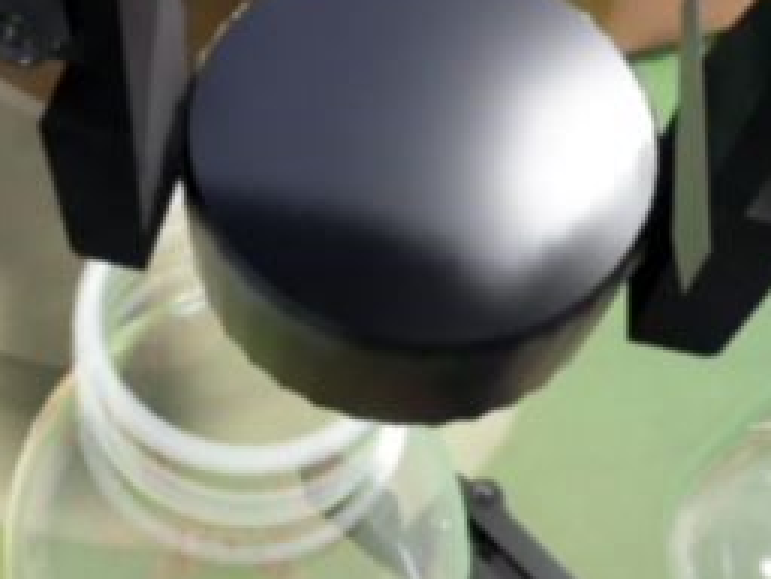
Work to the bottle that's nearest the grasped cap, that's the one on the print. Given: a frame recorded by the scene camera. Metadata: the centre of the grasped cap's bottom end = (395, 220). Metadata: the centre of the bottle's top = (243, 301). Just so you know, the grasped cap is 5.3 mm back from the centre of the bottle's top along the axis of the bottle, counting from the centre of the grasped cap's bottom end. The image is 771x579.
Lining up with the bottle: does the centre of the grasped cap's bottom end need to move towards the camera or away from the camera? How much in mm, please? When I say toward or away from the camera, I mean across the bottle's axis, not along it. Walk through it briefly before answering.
Leading end at (395, 220), bottle at (243, 301)
Gap along the axis ≈ 5.3 mm
Pushed straight on, it lands at (389, 250)
Its miss has a component of 70.9 px away from the camera
Scale that way ≈ 8.65 px/mm
Offset = 70.9 / 8.65 = 8.2 mm
Final answer: 8.2 mm towards
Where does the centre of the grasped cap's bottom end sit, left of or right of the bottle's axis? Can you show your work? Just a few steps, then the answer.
Leading end at (395, 220), bottle at (243, 301)
Gap along the axis ≈ 5.3 mm
Pushed straight on, it lands at (389, 250)
Its miss has a component of 139.1 px right
Scale that way ≈ 10.16 px/mm
Offset = 139.1 / 10.16 = 13.7 mm
Final answer: right
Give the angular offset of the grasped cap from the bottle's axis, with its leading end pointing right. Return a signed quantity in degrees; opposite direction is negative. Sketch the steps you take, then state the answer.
Leading end at (395, 220)
10 mm back along its center line: (406, 169)
If it were straight, that would be at (409, 158)
The difference has a component of 1.8 px left
At about 11.37 px/mm, that's 1.8 / 11.37 = 0.2 mm
Its rear end leans asin(0.2 / 10) = 1° that way, so its leading end points right
Final answer: 1
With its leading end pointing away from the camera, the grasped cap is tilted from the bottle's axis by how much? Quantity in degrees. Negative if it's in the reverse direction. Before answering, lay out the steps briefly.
Leading end at (395, 220)
10 mm back along its center line: (406, 169)
If it were straight, that would be at (409, 158)
The difference has a component of 11.4 px towards the camera
At about 8.81 px/mm, that's 11.4 / 8.81 = 1.3 mm
Its rear end leans asin(1.3 / 10) = 7° that way, so its leading end points away from the camera
Final answer: 7
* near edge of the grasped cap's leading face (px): (379, 425)
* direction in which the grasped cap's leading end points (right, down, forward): [0.07, 0.54, 0.84]
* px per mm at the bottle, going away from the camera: 9.0
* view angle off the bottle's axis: 30 degrees
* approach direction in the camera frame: [0.03, 0.64, 0.76]
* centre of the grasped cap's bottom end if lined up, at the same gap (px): (243, 272)
